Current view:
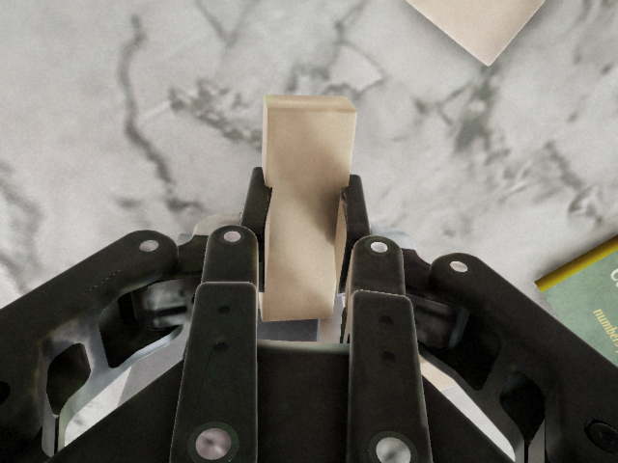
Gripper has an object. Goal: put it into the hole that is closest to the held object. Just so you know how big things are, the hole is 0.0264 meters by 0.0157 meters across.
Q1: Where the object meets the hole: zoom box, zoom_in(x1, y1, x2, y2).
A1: zoom_in(120, 0, 500, 380)
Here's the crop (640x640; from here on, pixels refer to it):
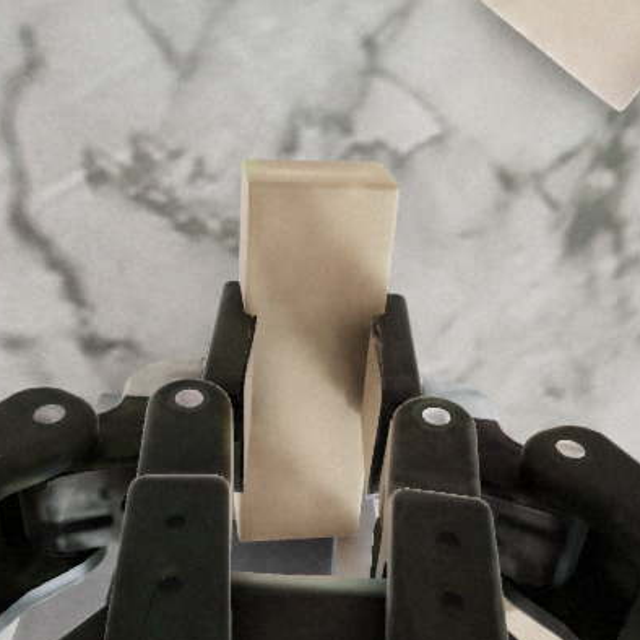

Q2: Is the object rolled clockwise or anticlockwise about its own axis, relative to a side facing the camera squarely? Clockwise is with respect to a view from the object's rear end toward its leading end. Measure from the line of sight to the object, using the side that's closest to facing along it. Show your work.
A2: Across its leading end, its midline runs from [236, 521] to [351, 515]
Square to the camera, that would run from [236, 514] to [352, 522]
So it's rolled about 11° anticlockwise
Final answer: anticlockwise

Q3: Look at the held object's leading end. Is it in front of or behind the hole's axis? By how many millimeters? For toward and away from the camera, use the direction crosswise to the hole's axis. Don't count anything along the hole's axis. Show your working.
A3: Leading end at [294, 518], hole at [274, 546]
Gap along the axis ≈ 0.4 mm
Pushed straight in, it lands at [294, 519]
Its miss has a component of 27.7 px away from the viewer
Scale that way ≈ 3.23 px/mm
Offset = 27.7 / 3.23 = 8.6 mm
Final answer: behind, 8.6 mm

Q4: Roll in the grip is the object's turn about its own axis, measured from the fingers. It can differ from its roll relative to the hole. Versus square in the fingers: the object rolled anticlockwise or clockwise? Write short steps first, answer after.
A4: Across its leading end, its midline runs from [236, 521] to [351, 515]
Square in the fingers, that would run from [236, 514] to [352, 521]
So it's rolled about 10° anticlockwise
Final answer: anticlockwise

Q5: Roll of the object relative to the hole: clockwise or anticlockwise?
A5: anticlockwise

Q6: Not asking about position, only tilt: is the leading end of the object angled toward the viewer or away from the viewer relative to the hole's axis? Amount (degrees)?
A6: toward, 2°

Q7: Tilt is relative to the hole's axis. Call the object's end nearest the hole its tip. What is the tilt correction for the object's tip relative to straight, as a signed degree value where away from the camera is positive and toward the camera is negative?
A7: +2°

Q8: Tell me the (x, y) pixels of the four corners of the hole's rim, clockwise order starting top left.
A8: [213, 519], [335, 522], [339, 575], [206, 572]

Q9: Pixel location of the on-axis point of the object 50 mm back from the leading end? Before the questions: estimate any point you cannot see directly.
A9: [309, 307]

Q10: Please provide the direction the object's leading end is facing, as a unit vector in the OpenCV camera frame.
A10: [-0.07, 0.86, 0.51]

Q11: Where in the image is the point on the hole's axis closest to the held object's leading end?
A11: [274, 544]
